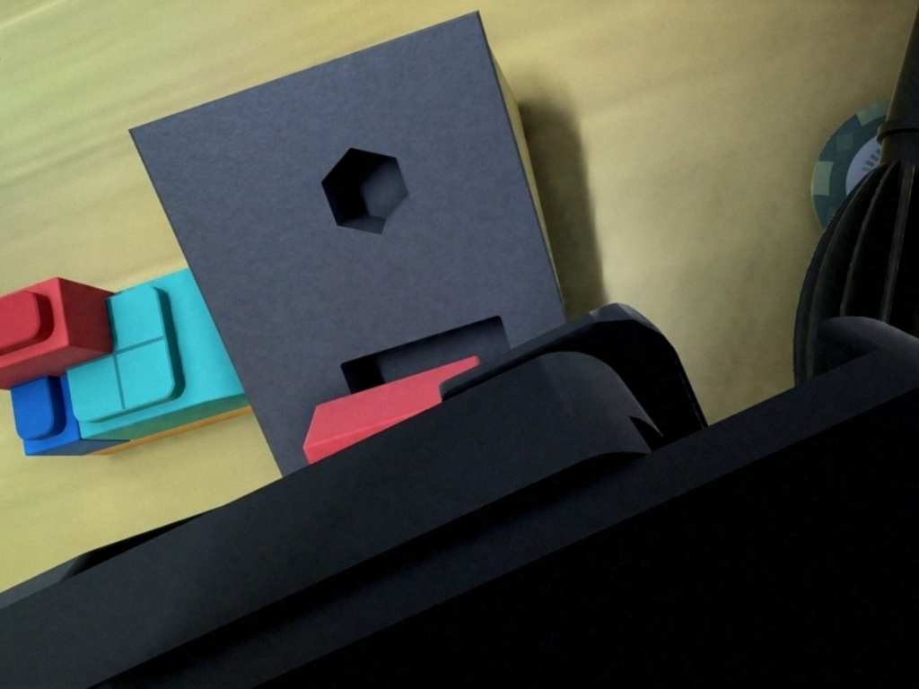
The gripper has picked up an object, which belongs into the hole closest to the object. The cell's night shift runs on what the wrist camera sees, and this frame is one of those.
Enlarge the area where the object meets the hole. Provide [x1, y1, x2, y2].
[290, 140, 730, 580]
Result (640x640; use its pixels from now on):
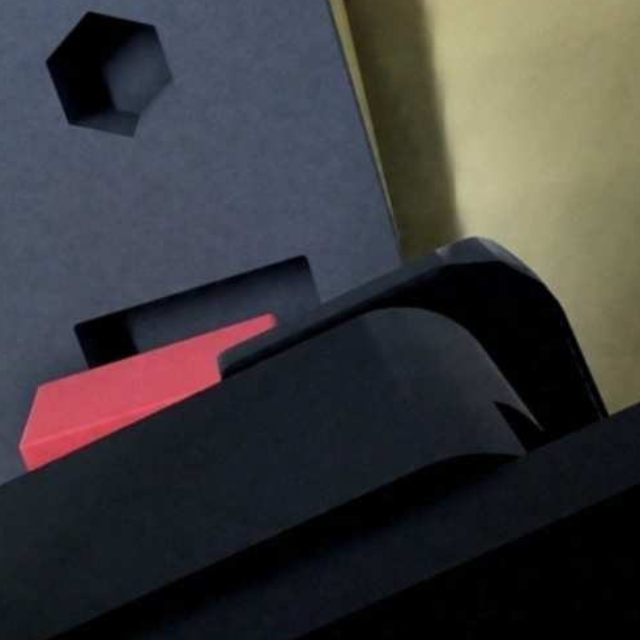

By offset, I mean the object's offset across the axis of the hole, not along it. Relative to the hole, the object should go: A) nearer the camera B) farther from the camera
A

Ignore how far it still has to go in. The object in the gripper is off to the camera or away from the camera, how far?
Away from the camera, 5.1 mm.

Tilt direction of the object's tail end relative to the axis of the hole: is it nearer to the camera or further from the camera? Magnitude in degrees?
Nearer, 3.9 degrees

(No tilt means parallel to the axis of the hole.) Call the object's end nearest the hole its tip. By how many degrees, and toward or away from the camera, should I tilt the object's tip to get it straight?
3.9 degrees, toward the camera.

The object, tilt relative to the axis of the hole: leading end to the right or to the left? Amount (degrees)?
Left, 1.4 degrees

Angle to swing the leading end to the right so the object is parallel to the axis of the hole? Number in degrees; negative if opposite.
1.4

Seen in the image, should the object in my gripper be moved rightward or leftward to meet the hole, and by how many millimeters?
Rightward, 3.9 mm

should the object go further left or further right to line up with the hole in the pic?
further right
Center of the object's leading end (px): (173, 403)
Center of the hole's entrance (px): (207, 344)
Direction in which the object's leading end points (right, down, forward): [-0.05, -0.28, 0.96]
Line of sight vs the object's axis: 21.3 degrees
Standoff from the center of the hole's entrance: 8.3 mm
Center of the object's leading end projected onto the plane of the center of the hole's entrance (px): (176, 377)
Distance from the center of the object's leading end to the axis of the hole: 6.4 mm
